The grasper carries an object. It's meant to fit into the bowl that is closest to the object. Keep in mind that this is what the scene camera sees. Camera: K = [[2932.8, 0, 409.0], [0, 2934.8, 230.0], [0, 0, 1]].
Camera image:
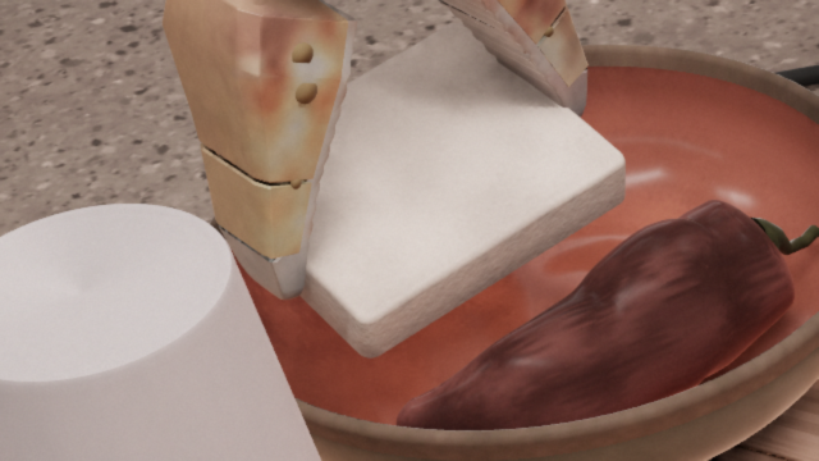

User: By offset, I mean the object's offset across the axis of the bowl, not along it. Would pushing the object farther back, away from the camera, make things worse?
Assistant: No
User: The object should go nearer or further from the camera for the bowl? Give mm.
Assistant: Further, 5.7 mm.
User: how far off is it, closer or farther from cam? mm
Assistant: closer, 5.7 mm
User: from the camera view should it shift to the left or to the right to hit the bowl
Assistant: to the right
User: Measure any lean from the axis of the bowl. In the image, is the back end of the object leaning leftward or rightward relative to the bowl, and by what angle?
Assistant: Rightward, 5°
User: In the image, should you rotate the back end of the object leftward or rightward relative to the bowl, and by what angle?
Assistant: Leftward, 5°
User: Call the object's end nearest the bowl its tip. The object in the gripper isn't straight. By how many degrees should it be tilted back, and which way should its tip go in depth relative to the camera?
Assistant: 15°, tip toward the camera
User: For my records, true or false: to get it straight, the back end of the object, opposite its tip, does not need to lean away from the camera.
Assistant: False
